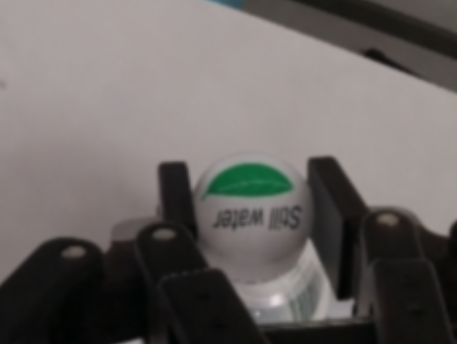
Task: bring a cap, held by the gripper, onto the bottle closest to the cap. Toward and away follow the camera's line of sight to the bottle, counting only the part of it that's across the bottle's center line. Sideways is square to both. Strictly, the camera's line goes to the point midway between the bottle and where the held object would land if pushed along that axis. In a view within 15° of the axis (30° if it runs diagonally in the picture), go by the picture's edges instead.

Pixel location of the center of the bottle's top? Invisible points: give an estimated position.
(268, 238)

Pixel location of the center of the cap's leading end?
(247, 228)

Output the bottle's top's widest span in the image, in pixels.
93 px

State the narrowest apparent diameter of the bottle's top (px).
89 px

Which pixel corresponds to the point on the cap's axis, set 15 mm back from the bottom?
(253, 206)

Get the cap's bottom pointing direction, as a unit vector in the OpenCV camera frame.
[0.06, 0.48, 0.88]

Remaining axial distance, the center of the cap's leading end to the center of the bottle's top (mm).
4.2 mm

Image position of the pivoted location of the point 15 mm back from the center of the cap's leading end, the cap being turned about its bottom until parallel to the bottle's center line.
(252, 211)

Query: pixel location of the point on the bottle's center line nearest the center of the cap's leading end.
(270, 234)

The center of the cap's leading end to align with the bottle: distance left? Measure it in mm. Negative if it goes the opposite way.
-6.5

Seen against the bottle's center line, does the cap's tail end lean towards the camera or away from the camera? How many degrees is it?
Away, 5 deg
